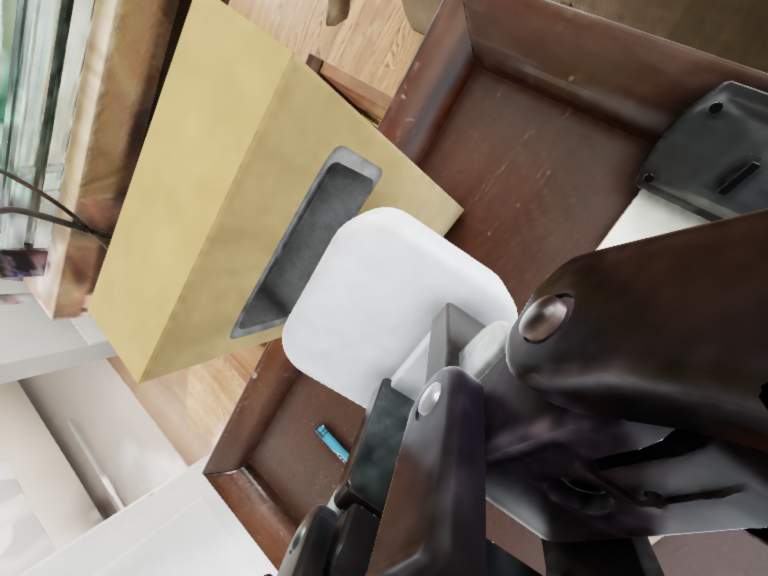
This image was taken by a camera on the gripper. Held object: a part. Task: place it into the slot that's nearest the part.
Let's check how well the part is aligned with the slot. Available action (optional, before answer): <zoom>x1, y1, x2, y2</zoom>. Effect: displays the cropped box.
<zoom>90, 50, 480, 440</zoom>
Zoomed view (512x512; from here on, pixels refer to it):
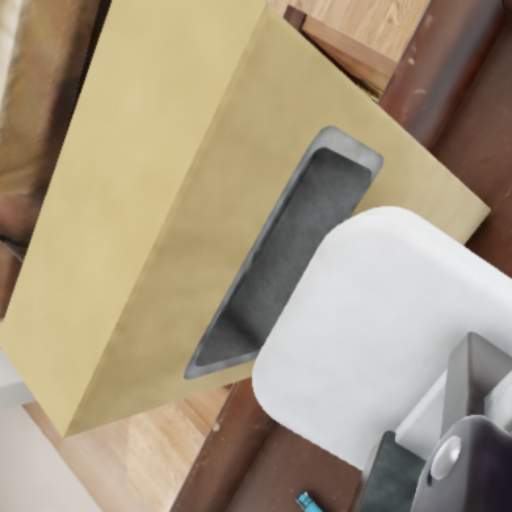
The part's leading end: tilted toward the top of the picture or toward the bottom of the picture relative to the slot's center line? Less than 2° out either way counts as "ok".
down
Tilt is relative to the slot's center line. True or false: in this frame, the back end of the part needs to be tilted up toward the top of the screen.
False
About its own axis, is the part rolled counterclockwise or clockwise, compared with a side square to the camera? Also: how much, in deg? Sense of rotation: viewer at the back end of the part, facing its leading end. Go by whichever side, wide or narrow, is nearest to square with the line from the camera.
counterclockwise, 26°
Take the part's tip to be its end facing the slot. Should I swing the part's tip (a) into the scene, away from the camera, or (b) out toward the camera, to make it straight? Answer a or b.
a
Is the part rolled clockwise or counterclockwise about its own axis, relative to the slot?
counterclockwise
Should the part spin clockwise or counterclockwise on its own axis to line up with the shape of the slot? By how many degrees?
clockwise, 2°
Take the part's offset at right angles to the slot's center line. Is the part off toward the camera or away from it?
toward
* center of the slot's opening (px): [281, 270]
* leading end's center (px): [300, 292]
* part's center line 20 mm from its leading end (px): [368, 337]
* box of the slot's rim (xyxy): [186, 141, 374, 370]
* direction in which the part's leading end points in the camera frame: [-0.83, -0.56, -0.05]
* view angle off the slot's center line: 60°
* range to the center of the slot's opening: 10.6 cm
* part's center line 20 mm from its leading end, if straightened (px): [357, 347]
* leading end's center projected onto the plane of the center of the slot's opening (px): [274, 266]
